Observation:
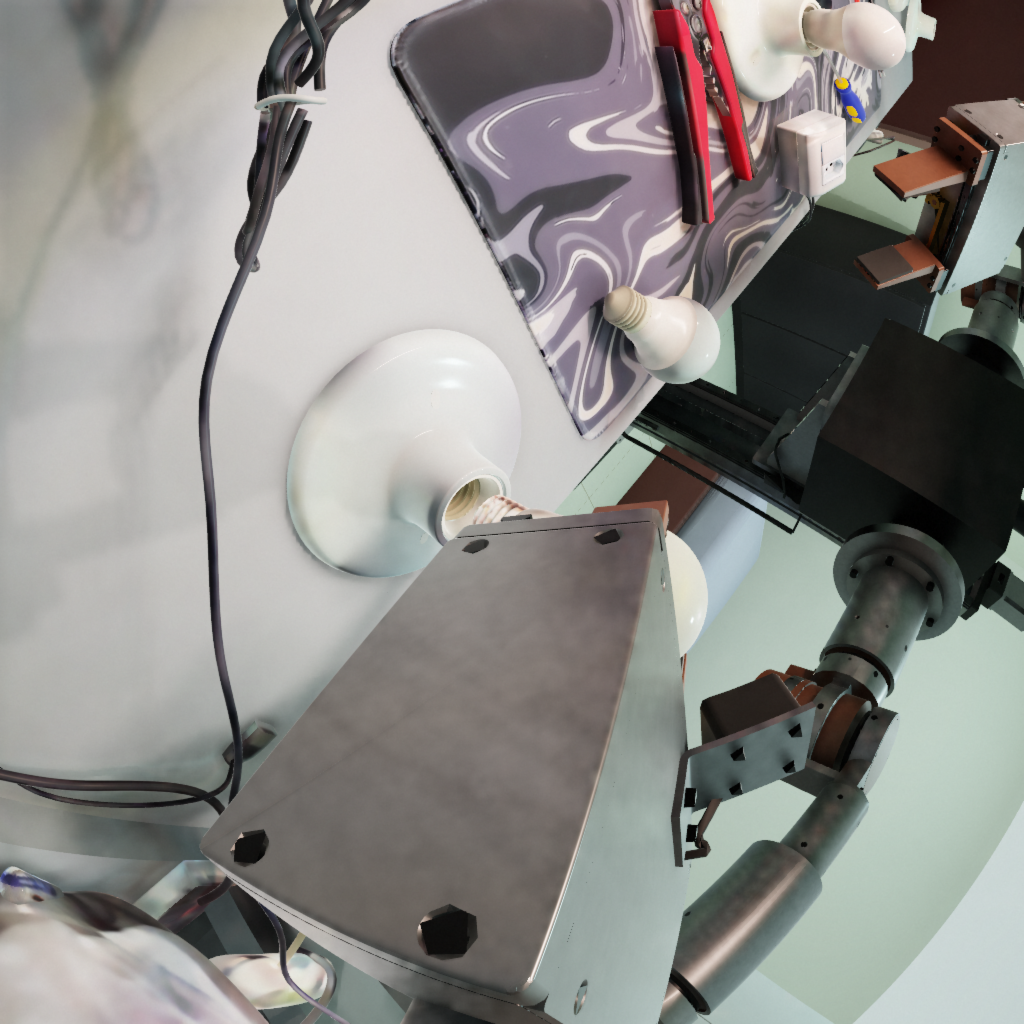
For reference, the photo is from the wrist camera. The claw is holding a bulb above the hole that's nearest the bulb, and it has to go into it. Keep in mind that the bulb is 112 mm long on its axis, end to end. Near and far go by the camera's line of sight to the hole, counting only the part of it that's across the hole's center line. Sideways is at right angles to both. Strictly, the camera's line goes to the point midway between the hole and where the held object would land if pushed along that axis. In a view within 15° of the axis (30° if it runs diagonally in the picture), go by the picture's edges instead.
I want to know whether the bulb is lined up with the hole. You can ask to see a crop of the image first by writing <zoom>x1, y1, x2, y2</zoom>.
<zoom>400, 460, 540, 600</zoom>
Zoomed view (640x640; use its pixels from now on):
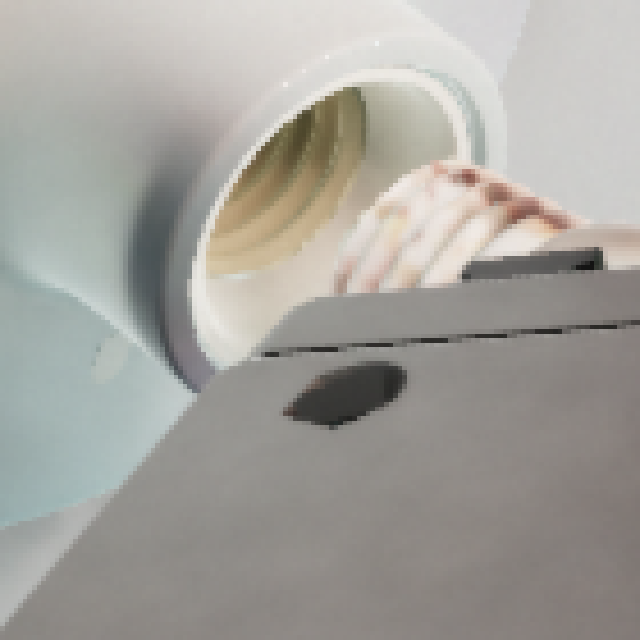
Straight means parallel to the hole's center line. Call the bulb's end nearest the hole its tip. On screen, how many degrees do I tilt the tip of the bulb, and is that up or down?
7°, up
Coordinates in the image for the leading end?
(362, 245)
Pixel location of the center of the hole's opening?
(344, 231)
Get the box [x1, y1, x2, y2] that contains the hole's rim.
[193, 67, 483, 387]
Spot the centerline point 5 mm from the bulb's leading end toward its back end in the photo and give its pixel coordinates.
(396, 265)
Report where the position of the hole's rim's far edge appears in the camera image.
(428, 298)
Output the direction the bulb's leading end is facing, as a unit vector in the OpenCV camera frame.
[-0.74, -0.40, 0.55]
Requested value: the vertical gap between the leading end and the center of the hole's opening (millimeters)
2.8 mm
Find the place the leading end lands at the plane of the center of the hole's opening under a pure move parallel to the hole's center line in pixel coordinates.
(345, 232)
